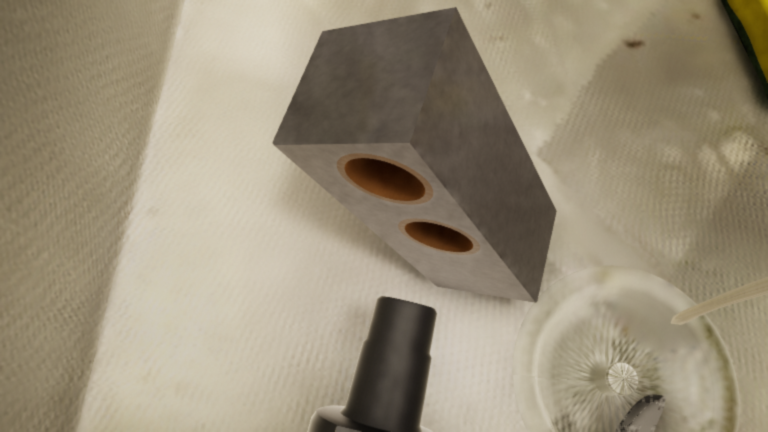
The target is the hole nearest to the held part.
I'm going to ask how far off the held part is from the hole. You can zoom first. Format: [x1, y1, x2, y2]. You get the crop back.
[270, 62, 640, 432]
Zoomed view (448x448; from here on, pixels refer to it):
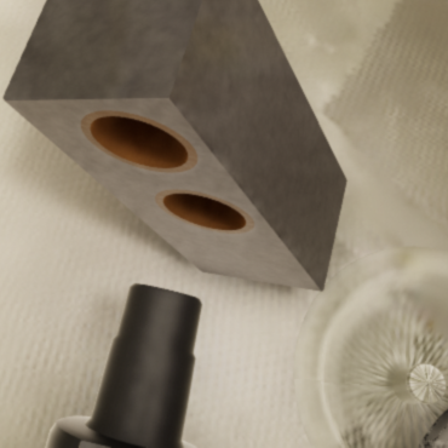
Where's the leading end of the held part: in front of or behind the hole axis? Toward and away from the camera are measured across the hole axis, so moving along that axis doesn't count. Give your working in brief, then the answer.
Leading end at [166, 291], hole at [203, 212]
Gap along the axis ≈ 24.1 mm
Pushed straight in, it lands at [194, 198]
Its miss has a component of 10.6 px toward the viewer
Scale that way ≈ 1.36 px/mm
Offset = 10.6 / 1.36 = 7.8 mm
Final answer: in front
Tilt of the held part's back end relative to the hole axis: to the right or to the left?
right
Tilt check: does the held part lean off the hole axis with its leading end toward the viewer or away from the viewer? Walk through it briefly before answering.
If it were straight, the held part would be seen about 78° from end-on
It's seen about 86° from end-on
Its back end leans 86 - 78 = 8° away from the viewer, so its leading end points toward the viewer
Final answer: toward
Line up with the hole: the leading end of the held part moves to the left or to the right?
right
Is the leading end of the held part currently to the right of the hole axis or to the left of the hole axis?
left
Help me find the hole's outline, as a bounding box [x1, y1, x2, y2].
[162, 193, 245, 230]
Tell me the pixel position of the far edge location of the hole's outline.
[199, 225]
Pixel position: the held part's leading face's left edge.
[130, 282]
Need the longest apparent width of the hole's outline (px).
86 px
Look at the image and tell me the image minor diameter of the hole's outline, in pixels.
29 px
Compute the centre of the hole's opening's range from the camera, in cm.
16.1 cm
